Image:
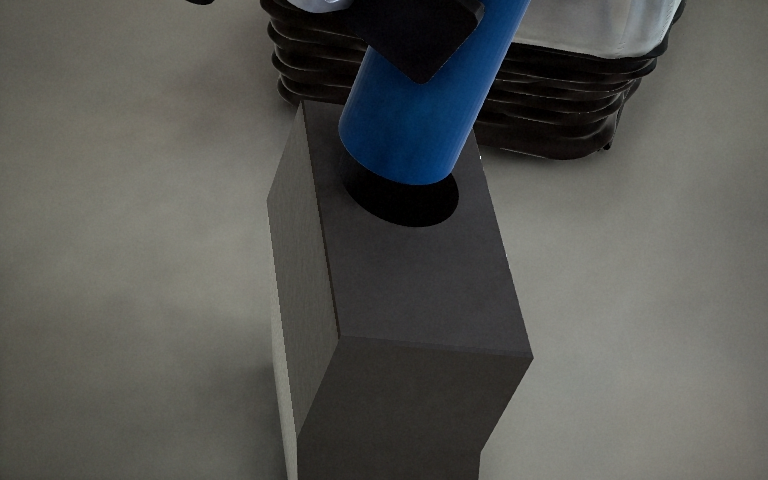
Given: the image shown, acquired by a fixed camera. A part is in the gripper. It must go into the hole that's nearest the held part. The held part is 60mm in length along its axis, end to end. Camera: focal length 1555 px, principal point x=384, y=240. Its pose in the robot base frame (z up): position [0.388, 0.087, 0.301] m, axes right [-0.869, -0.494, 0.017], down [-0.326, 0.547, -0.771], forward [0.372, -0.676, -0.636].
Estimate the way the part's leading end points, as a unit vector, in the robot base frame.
[0.27, 0.14, -0.95]
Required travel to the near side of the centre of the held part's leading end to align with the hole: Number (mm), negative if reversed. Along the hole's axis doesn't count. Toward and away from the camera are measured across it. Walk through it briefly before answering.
Leading end at x=395, y=144, hole at x=399, y=180
Gap along the axis ≈ 9.0 mm
Pushed straight in, it lands at x=384, y=172
Its miss has a component of 1.4 px to the far side
Scale that way ≈ 2.7 px/mm
Offset = 1.4 / 2.7 = 0.5 mm
Answer: 0.5
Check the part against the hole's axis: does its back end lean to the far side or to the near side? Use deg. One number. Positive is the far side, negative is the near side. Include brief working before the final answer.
Leading end at x=395, y=144
10 mm back along its center line: x=410, y=111
If it were straight, that would be at x=408, y=113
The difference has a component of 2.0 px to the far side
At about 2.65 px/mm, that's 2.0 / 2.65 = 0.8 mm
Its back end leans asin(0.8 / 10) = 5° that way, so its leading end points to the near side
Answer: 5
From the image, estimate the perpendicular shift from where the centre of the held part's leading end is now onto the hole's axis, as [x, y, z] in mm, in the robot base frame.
[-3.8, -0.5, -1.1]
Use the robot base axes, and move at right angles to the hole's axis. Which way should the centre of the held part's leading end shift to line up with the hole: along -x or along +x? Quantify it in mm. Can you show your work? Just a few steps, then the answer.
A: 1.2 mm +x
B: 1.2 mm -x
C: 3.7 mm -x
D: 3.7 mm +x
Move right ≈ 3.9 mm, along [-0.92, -0.25, -0.29]
Move to the far side ≈ -0.5 mm, along [0.26, -0.96, 0.01]
x: 3.9 × -0.92 + -0.5 × 0.26 = -3.7 mm
Answer: C
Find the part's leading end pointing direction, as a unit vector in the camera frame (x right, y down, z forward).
[-0.32, 0.72, 0.61]
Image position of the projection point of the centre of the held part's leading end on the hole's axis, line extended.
x=410, y=152
